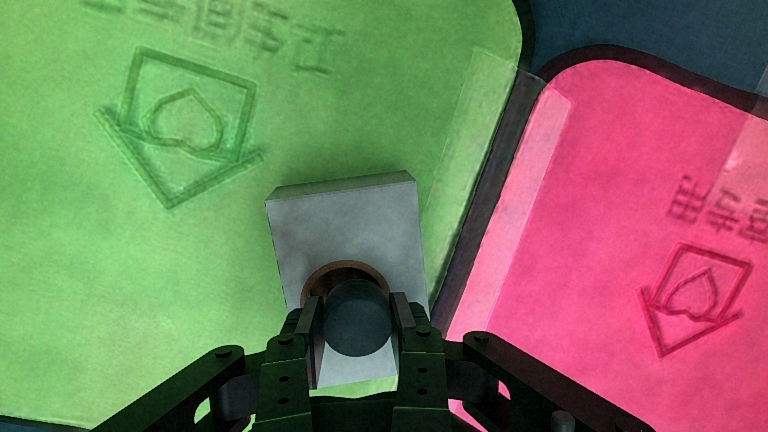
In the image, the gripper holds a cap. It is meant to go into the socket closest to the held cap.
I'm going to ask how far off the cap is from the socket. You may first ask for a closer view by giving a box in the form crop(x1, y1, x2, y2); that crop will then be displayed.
crop(280, 230, 460, 410)
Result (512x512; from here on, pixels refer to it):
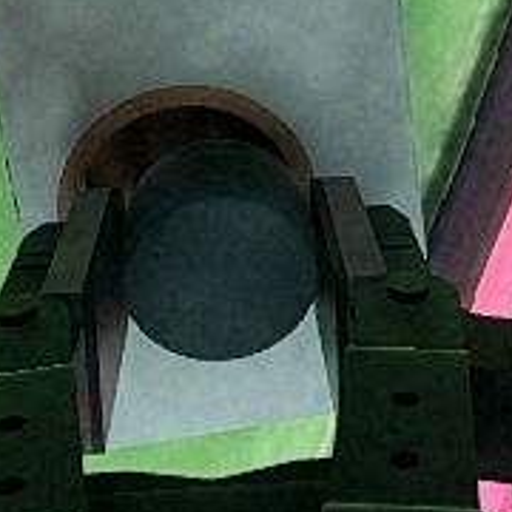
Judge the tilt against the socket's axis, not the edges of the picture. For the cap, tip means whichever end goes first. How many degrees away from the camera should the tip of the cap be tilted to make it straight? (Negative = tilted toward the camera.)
5°
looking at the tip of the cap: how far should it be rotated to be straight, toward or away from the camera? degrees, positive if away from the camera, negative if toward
+5°
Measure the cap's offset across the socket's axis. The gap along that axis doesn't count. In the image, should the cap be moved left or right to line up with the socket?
Left
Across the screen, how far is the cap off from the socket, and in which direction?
5 mm to the right
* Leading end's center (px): (218, 217)
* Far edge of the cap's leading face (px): (219, 295)
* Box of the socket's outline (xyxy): [79, 105, 295, 301]
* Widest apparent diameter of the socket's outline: 218 px
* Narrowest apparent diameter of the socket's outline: 194 px
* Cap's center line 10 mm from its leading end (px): (219, 253)
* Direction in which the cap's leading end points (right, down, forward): [-0.09, -0.34, 0.94]
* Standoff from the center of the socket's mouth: 4 mm
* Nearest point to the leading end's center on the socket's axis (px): (188, 216)
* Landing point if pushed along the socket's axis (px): (217, 207)
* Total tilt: 5 deg
